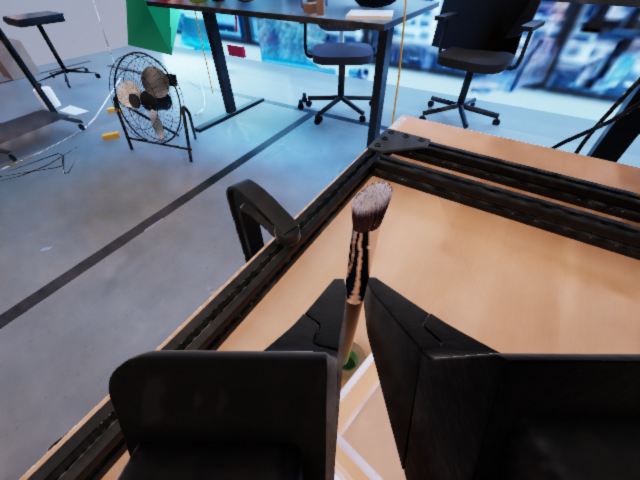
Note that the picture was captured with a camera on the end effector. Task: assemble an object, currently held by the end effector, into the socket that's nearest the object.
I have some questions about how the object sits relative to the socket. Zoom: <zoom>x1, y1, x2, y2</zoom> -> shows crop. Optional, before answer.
<zoom>300, 310, 400, 410</zoom>
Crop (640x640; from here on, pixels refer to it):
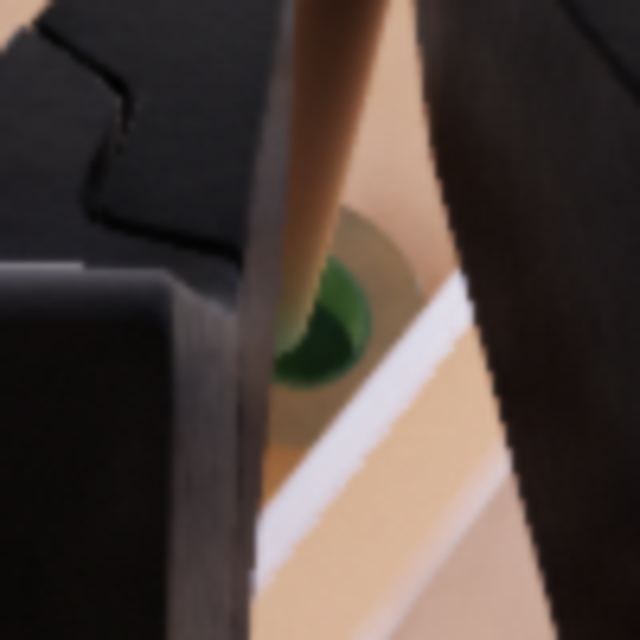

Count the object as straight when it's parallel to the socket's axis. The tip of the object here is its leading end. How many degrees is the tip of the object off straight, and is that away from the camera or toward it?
6°, away from the camera

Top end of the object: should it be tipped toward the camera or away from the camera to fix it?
away

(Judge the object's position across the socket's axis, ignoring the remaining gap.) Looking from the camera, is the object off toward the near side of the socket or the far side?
Near side

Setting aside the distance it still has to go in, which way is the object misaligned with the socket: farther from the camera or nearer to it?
Nearer

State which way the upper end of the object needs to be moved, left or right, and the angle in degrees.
Left, 2 degrees

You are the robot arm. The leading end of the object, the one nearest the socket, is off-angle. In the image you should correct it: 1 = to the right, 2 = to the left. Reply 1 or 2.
1

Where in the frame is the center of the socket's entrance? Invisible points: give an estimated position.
(299, 316)

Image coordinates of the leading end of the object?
(270, 322)

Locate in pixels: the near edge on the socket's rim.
(292, 380)

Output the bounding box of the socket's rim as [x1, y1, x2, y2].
[236, 253, 363, 381]

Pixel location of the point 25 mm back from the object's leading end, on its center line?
(286, 236)

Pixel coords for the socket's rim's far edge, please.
(306, 254)

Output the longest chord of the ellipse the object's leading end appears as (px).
72

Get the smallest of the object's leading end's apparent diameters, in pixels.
67

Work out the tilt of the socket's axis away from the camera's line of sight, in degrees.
22

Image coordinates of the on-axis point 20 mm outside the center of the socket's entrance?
(310, 225)

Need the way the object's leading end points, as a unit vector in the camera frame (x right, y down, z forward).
[0.00, 0.62, 0.78]

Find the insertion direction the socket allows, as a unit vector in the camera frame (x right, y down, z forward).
[0.02, 0.70, 0.72]

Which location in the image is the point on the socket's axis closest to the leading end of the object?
(300, 308)

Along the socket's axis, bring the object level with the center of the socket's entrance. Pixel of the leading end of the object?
(269, 330)
